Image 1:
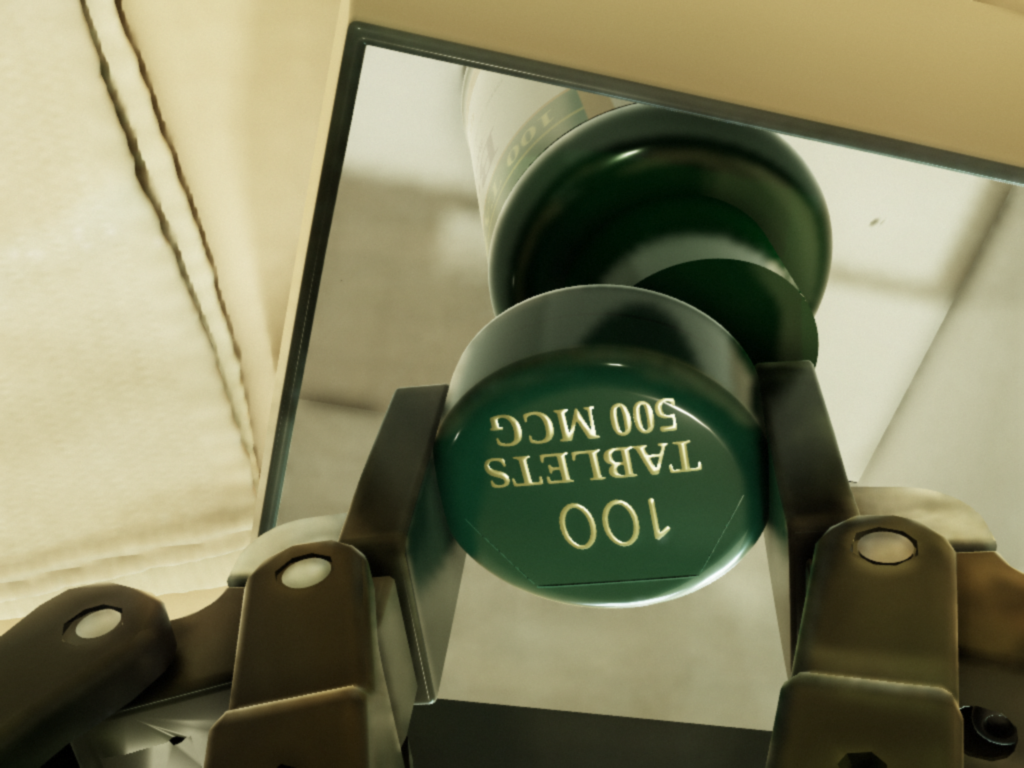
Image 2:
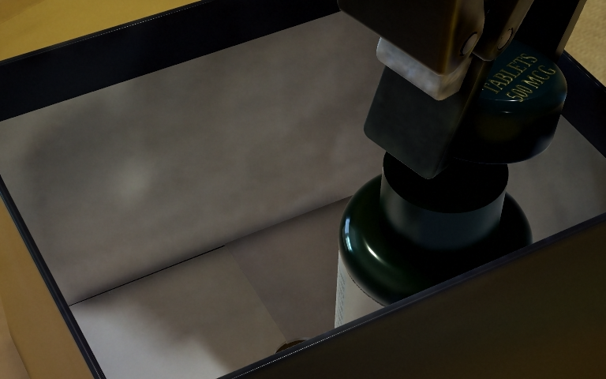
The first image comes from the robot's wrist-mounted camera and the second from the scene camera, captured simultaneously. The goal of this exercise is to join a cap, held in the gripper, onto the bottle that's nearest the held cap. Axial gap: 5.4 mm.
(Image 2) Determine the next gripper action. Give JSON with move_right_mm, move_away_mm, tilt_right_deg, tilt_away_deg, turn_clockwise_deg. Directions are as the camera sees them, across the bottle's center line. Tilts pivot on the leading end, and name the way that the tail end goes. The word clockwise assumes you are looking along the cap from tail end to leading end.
{"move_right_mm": -5.2, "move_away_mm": -12.4, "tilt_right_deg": -4, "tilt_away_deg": -11, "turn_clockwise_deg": 0}
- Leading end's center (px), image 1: (604, 414)
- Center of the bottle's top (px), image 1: (700, 365)
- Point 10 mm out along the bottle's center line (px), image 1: (719, 410)
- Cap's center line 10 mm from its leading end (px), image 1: (601, 467)
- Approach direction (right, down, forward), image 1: [-0.09, -0.56, 0.83]
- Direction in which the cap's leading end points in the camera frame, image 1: [0.10, -0.60, 0.79]
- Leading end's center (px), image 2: (474, 120)
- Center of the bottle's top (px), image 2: (445, 167)
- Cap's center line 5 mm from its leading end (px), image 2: (478, 103)
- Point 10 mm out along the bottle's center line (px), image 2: (450, 137)
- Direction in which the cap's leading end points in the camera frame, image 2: [-0.12, 0.81, 0.58]
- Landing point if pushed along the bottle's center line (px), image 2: (471, 136)
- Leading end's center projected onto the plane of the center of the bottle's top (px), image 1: (598, 390)
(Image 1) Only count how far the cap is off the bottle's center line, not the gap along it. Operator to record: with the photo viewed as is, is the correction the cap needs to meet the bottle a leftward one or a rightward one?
Rightward
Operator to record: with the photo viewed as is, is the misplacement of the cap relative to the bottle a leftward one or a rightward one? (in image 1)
Leftward
